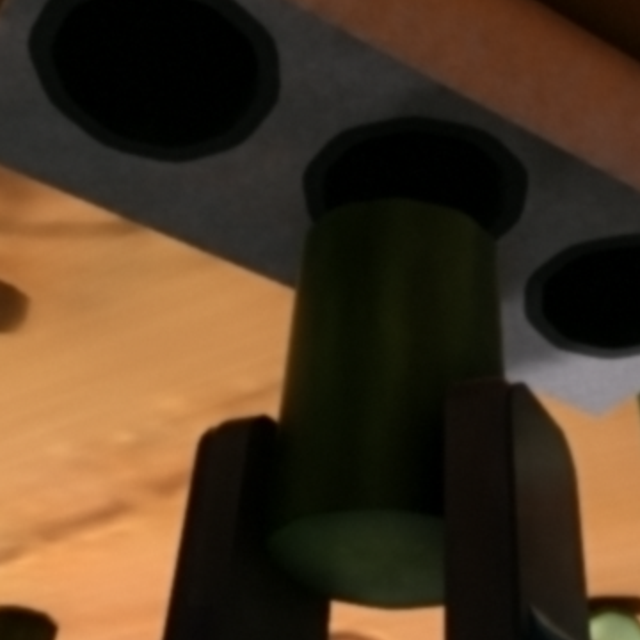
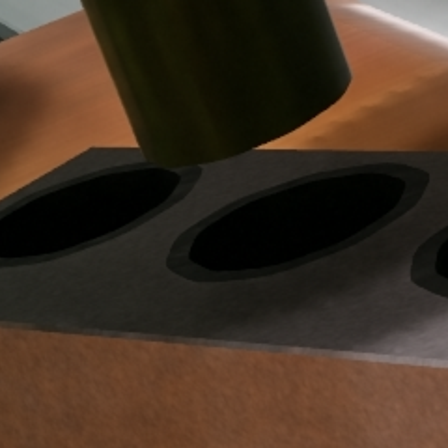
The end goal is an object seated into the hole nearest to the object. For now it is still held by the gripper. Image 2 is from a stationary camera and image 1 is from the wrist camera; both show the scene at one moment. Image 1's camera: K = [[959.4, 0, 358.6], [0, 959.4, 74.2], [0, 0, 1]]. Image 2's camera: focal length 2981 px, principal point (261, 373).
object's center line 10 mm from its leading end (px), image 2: (217, 41)

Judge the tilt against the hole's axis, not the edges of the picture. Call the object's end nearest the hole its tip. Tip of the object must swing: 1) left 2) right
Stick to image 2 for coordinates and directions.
1
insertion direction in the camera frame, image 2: [0.31, 0.89, 0.35]
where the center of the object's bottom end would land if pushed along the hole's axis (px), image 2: (280, 218)
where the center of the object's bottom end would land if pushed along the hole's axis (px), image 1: (398, 187)
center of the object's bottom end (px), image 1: (399, 261)
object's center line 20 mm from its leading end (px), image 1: (394, 394)
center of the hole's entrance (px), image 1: (414, 197)
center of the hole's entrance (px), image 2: (295, 220)

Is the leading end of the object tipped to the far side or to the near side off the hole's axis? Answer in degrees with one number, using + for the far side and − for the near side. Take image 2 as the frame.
+1
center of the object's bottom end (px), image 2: (245, 115)

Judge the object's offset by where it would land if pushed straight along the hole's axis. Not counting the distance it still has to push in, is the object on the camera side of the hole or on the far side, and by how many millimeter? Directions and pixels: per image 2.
On the far side, 2.8 mm.

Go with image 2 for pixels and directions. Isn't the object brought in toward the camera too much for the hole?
No
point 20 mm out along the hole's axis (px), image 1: (417, 308)
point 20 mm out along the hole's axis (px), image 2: (245, 70)
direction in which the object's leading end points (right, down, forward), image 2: [0.34, 0.86, 0.37]
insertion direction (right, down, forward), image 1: [0.03, -0.65, 0.76]

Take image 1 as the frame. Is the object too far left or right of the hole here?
left

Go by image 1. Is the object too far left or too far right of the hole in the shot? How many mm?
Left, 2.4 mm
